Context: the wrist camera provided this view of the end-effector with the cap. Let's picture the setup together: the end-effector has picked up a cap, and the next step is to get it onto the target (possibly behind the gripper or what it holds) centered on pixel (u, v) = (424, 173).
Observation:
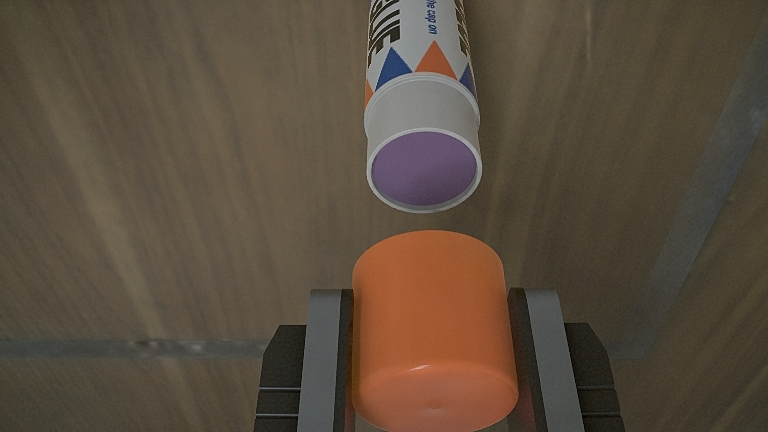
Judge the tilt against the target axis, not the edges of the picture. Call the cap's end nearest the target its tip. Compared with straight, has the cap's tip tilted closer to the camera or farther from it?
Closer to the camera.
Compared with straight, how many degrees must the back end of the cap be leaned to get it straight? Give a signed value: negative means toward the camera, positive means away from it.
-4°
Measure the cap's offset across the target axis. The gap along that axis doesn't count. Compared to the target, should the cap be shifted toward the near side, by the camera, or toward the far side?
Toward the far side, 1.8 mm.
